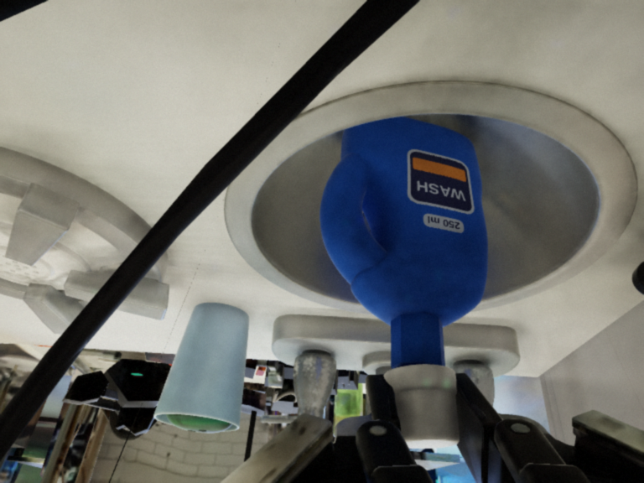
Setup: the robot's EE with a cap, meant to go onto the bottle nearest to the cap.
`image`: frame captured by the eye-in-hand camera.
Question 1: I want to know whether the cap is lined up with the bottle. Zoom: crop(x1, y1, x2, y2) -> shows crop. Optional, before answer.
crop(350, 340, 490, 480)
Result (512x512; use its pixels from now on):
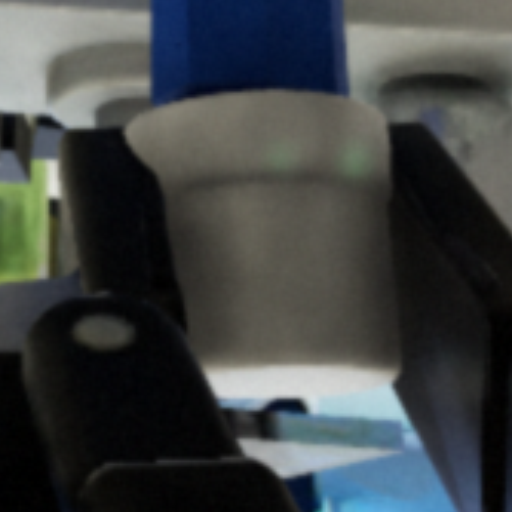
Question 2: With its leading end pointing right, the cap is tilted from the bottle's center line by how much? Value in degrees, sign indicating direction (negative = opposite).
-4
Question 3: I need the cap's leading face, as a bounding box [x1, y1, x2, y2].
[123, 88, 385, 163]
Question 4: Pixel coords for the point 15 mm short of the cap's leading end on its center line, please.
(271, 290)
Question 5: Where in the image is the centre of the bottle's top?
(250, 110)
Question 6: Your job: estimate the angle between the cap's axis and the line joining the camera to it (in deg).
74
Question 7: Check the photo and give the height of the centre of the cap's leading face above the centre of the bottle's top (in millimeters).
4
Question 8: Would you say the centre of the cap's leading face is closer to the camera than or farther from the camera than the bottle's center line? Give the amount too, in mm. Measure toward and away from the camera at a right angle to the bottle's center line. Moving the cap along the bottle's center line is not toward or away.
6 mm closer
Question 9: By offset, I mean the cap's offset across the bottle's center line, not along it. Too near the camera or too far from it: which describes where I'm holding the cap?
Too near the camera.
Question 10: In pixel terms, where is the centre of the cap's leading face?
(252, 128)
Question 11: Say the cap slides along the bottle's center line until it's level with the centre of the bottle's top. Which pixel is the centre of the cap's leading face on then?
(251, 92)
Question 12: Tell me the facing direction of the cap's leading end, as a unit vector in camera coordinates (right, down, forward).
[0.00, -0.84, 0.54]
